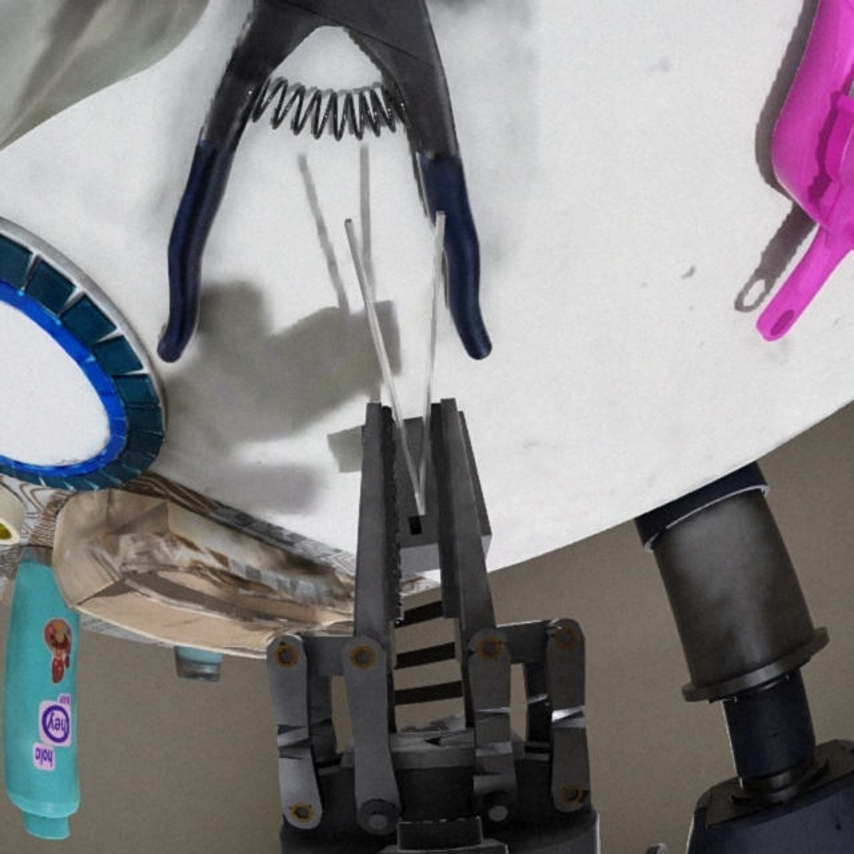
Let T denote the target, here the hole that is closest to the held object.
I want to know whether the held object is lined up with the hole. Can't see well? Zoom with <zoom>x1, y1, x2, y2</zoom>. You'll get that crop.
<zoom>360, 460, 500, 600</zoom>
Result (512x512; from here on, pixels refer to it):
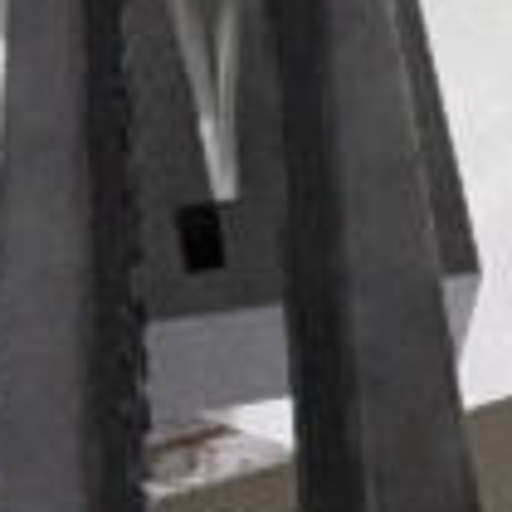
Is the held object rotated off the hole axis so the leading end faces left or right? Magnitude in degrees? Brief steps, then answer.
Leading end at [224, 176]
30 mm back along its center line: [211, 56]
If it were straight, that would be at [208, 59]
The difference has a component of 4.0 px right
At about 9.49 px/mm, that's 4.0 / 9.49 = 0.4 mm
Its rear end leans asin(0.4 / 30) = 1° that way, so its leading end points left
So: left, 1°
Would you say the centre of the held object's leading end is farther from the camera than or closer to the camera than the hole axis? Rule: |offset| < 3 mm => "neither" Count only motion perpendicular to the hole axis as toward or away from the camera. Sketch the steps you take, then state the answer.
Leading end at [224, 176], hole at [199, 237]
Gap along the axis ≈ 3.3 mm
Pushed straight in, it lands at [225, 187]
Its miss has a component of 45.1 px farther from the camera
Scale that way ≈ 7.45 px/mm
Offset = 45.1 / 7.45 = 6.1 mm
So: farther
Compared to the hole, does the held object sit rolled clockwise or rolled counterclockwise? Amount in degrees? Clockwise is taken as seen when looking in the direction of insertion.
clockwise, 4°
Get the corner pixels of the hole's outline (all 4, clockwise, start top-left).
[173, 207], [215, 201], [225, 267], [182, 273]
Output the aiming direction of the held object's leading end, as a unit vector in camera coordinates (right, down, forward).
[0.03, 0.58, 0.81]
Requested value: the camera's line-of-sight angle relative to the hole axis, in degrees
23°
